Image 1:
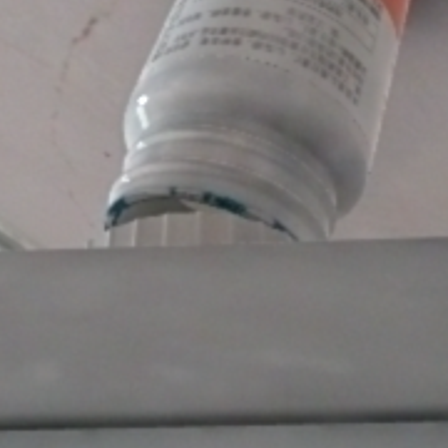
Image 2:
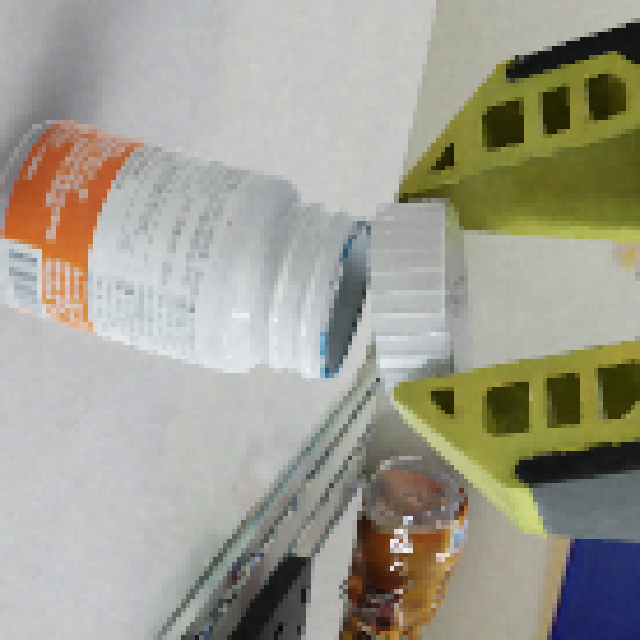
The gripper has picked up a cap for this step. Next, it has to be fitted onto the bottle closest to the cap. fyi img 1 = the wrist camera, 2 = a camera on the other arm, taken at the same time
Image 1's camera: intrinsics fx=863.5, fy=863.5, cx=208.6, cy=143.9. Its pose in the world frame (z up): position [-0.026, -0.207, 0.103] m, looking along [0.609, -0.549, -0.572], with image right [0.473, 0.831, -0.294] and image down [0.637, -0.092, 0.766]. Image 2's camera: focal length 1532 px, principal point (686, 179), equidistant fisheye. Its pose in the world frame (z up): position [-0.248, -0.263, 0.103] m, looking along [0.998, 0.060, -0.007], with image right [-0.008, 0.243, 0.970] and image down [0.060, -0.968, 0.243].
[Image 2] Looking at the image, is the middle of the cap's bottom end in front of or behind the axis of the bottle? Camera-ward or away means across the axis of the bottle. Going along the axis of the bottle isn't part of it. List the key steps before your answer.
Image 2: leading end at (387, 303), bottle at (350, 299)
Image 1: leading end at (195, 299), bottle at (207, 258)
Let g be the gap along the axis, d the offset away from image 2's camera, and s the offset downward in image 2
s ≈ -1.3 mm
In image 2 it looks 7.7 mm out along the axis: 0.98 g + 0.2 d = 7.7
In image 1 it looks 0.4 mm across the axis (right is positive): 0.58 d - 0.82 s = 0.4
Solving: g = 8.1 mm, d = -1.1 mm
=> in front
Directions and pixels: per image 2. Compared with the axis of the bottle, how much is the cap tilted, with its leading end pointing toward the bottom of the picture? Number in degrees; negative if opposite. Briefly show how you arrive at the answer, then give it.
Leading end at (387, 303)
10 mm back along its center line: (434, 300)
If it were straight, that would be at (432, 315)
The difference has a component of 15.1 px toward the top of the picture
At about 4.75 px/mm, that's 15.1 / 4.75 = 3.2 mm
Its rear end leans asin(3.2 / 10) = 19° that way, so its leading end points toward the bottom of the picture
=> 19
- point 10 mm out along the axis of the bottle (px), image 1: (188, 313)
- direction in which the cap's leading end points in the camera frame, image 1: [0.01, -0.71, 0.70]
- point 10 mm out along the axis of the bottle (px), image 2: (395, 311)
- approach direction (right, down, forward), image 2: [-0.97, -0.24, 0.01]
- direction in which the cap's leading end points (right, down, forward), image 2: [-1.00, 0.07, -0.03]
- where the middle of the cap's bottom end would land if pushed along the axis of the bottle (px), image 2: (350, 293)
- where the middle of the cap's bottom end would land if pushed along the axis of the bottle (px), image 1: (211, 255)
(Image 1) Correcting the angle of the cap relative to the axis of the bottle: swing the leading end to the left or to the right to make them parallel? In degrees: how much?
right, 15°
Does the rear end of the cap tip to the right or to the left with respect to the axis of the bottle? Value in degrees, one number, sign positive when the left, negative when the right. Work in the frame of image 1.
-15
